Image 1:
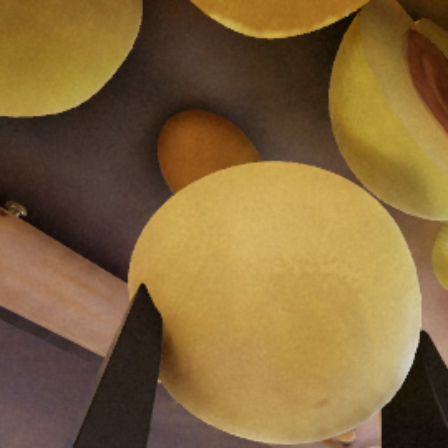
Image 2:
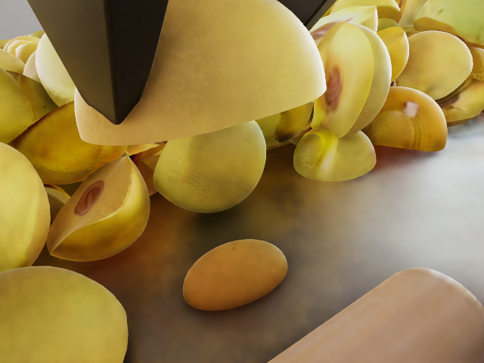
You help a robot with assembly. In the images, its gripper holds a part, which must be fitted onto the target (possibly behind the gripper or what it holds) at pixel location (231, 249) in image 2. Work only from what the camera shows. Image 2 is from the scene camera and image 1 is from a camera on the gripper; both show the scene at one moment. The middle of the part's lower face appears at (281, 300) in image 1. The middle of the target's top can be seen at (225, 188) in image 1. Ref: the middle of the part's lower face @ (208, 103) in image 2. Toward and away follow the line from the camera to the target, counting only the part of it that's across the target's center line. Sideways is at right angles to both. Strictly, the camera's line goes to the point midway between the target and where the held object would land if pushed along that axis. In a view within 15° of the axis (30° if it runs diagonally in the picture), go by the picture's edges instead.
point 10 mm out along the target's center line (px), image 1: (233, 204)
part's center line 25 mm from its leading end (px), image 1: (310, 380)
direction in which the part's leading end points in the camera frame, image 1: [-0.22, -0.60, 0.77]
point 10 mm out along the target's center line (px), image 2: (226, 226)
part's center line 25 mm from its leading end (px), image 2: (186, 5)
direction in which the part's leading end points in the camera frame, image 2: [0.17, 0.87, 0.46]
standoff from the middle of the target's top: 52.8 mm
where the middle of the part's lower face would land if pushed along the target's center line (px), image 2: (237, 248)
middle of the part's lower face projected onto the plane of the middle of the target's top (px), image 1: (227, 195)

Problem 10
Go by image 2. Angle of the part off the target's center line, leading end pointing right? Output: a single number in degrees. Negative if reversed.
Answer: +1

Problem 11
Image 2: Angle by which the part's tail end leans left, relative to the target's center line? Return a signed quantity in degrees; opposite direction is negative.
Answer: +1

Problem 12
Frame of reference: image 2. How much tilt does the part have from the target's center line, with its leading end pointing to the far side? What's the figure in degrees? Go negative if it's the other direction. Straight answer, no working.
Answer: +4

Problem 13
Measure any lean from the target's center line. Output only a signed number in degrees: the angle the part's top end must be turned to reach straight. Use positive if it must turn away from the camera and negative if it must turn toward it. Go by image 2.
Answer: 4

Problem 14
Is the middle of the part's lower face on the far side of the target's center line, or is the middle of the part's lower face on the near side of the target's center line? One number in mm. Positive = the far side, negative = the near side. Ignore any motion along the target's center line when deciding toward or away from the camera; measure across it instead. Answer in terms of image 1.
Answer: +2.3

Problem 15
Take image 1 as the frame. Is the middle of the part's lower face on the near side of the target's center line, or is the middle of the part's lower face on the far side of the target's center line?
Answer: far side
